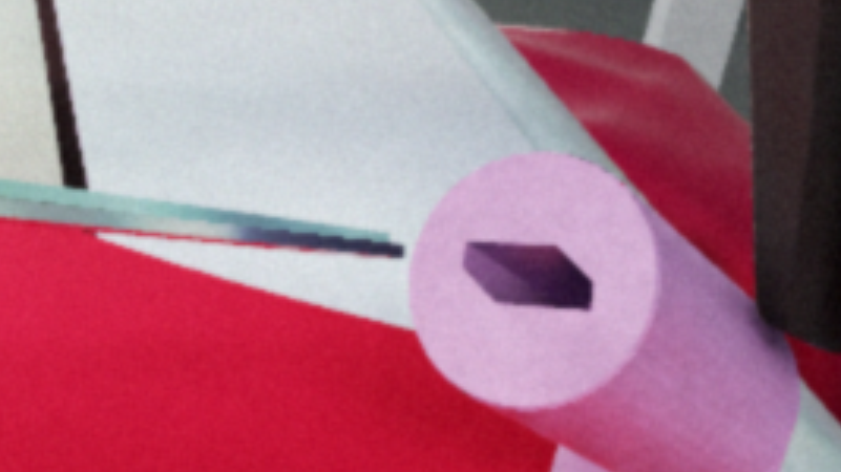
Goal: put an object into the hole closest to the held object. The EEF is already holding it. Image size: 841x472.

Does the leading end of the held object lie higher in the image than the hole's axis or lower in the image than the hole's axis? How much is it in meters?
0.0043 m lower
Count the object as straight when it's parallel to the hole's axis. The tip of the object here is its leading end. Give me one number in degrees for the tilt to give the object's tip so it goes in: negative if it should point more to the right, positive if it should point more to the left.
+10°
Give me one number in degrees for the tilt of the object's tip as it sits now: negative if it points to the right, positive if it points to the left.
-10°
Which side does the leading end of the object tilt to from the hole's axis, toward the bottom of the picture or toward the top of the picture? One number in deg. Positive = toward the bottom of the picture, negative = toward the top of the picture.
-11
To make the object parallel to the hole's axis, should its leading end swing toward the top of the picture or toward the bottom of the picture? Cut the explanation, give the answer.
Down
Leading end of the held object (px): (372, 245)
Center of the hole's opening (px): (525, 274)
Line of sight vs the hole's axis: 28°
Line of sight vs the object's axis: 37°
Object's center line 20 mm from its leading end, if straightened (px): (228, 153)
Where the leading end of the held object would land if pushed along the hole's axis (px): (504, 328)
